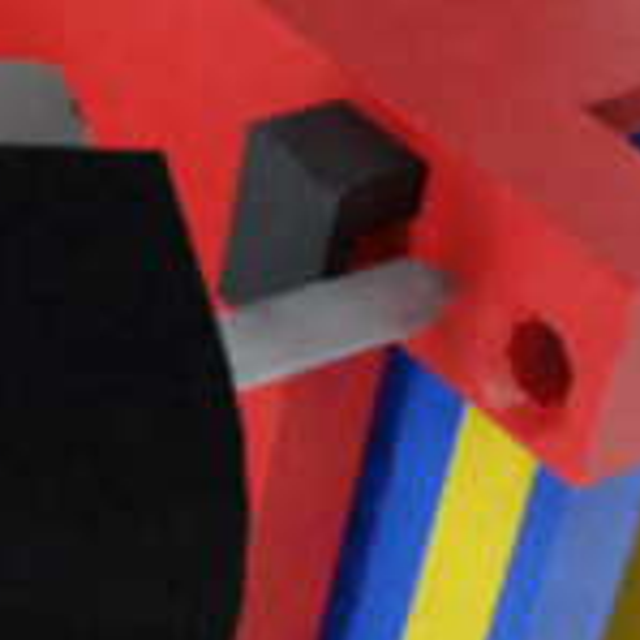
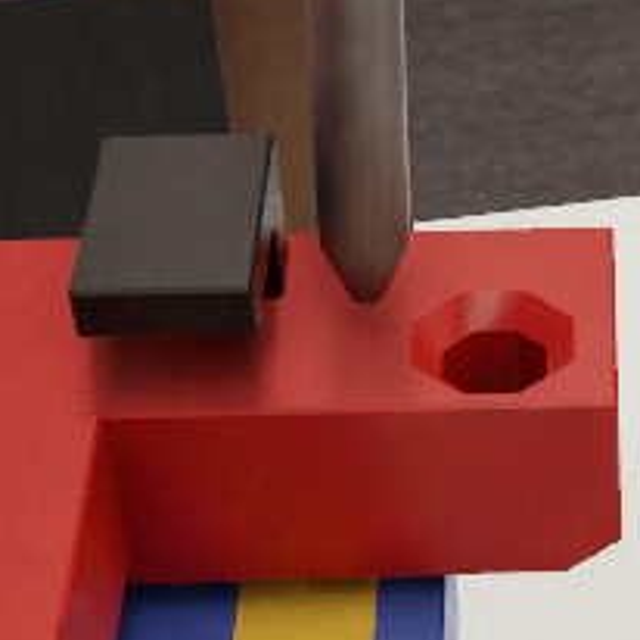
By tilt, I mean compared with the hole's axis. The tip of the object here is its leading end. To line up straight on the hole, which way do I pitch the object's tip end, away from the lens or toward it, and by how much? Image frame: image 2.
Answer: Away from the lens, 3°

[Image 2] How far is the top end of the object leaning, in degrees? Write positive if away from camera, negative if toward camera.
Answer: +3°

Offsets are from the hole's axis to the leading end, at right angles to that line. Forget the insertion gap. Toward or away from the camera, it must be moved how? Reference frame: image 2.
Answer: Toward the camera

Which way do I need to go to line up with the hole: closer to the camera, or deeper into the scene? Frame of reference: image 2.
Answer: Closer to the camera.

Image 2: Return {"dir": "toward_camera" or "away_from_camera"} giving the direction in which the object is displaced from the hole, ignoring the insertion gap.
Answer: {"dir": "away_from_camera"}

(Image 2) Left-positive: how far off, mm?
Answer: 8.5 mm

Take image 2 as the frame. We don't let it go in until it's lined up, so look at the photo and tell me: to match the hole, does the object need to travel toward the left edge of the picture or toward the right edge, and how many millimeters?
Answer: Toward the right edge, 8.5 mm

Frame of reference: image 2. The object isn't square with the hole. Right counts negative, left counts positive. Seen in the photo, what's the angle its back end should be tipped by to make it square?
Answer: 3°

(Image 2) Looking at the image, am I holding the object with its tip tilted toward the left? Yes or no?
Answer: Yes

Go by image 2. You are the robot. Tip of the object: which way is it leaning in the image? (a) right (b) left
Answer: b
